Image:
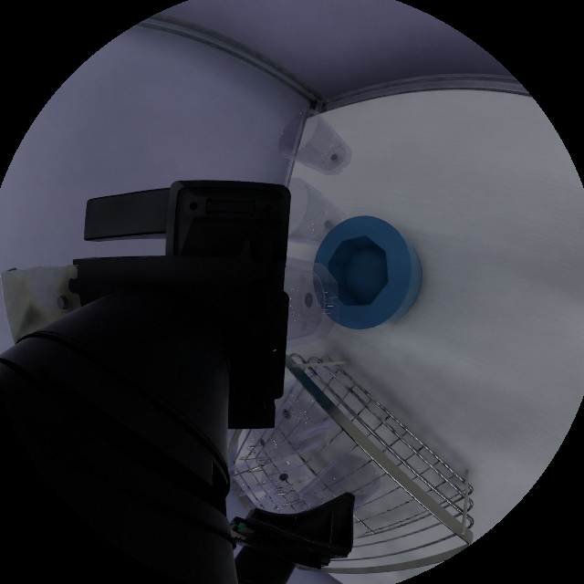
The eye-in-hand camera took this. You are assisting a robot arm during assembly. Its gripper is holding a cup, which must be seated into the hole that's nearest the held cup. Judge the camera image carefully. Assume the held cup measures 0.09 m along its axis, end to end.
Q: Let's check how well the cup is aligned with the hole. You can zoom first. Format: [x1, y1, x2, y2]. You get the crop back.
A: [240, 210, 440, 410]
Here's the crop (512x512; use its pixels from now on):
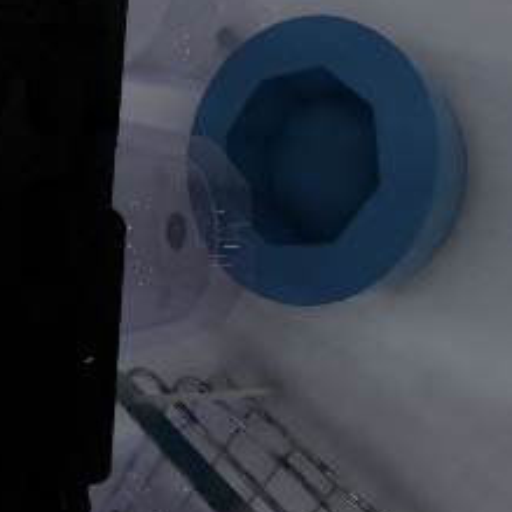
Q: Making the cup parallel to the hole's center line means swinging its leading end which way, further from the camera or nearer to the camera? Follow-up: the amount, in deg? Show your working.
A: Leading end at (194, 235)
20 mm back along its center line: (141, 236)
If it were straight, that would be at (151, 234)
The difference has a component of 11.7 px further from the camera
At about 2.26 px/mm, that's 11.7 / 2.26 = 5.2 mm
Its rear end leans asin(5.2 / 20) = 15° that way, so its leading end points nearer to the camera
So: Further, 15°
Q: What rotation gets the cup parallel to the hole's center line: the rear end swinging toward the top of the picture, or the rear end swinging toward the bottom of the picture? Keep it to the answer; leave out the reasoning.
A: Up
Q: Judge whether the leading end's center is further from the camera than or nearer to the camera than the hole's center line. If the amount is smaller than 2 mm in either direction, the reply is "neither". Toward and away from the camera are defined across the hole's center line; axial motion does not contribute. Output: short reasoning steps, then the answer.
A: Leading end at (194, 235), hole at (296, 156)
Gap along the axis ≈ 58.7 mm
Pushed straight in, it lands at (285, 236)
Its miss has a component of 1.6 px further from the camera
Scale that way ≈ 2.04 px/mm
Offset = 1.6 / 2.04 = 0.8 mm
So: neither
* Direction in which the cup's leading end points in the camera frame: [0.89, 0.00, 0.46]
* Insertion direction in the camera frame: [0.73, 0.04, 0.68]
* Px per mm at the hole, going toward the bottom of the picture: 2.4
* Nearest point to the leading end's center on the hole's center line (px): (207, 136)
